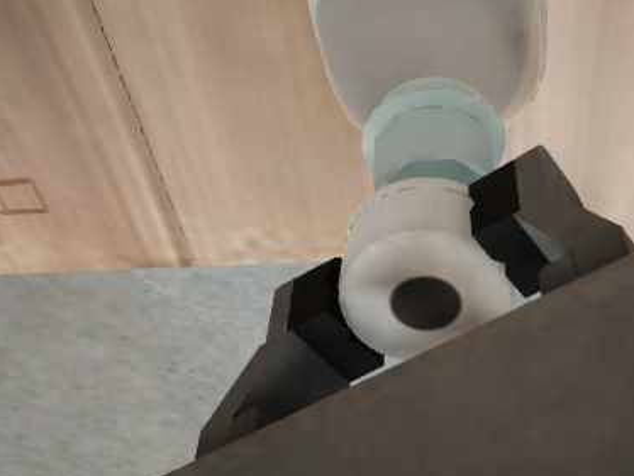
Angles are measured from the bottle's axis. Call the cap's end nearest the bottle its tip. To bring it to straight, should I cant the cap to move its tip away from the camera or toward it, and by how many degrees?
Tip toward the camera, 12°
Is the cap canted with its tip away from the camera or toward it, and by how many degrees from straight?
Tip away from the camera, 12°
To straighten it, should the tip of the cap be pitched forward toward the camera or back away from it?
The tip should be pitched forward toward the camera.
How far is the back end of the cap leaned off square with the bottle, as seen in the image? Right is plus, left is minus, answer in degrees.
-2°
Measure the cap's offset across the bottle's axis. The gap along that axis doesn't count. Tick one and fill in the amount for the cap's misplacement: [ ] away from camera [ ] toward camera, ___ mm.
Toward camera, 2.7 mm
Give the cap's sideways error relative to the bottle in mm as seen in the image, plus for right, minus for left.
-1.7 mm
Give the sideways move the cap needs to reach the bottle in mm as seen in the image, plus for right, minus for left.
+1.7 mm
